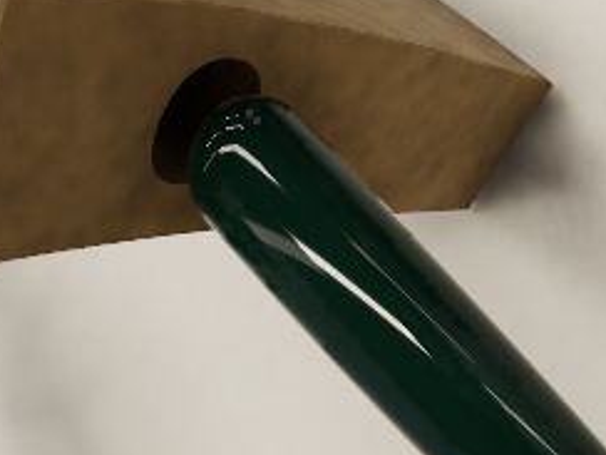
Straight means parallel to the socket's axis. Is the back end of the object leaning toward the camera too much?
No
